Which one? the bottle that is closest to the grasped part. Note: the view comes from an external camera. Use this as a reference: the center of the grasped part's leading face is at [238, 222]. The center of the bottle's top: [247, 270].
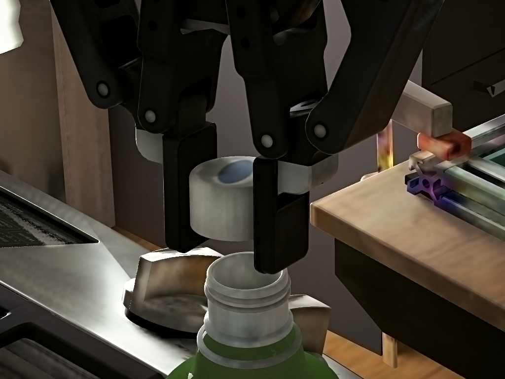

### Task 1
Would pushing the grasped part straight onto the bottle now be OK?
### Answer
No. Tilt the grasped part's upper end 7 degrees nearer to the camera, pivoting on its lower end. Move the grasped part 2.4 mm to the right. Then push it straight on.
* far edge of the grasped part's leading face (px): [237, 204]
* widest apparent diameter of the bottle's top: 81 px
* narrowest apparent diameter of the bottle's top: 42 px
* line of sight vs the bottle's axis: 59 degrees
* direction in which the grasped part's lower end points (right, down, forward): [0.03, 0.93, 0.37]
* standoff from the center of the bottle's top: 17.9 mm
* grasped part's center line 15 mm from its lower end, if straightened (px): [237, 179]
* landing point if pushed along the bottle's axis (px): [239, 271]
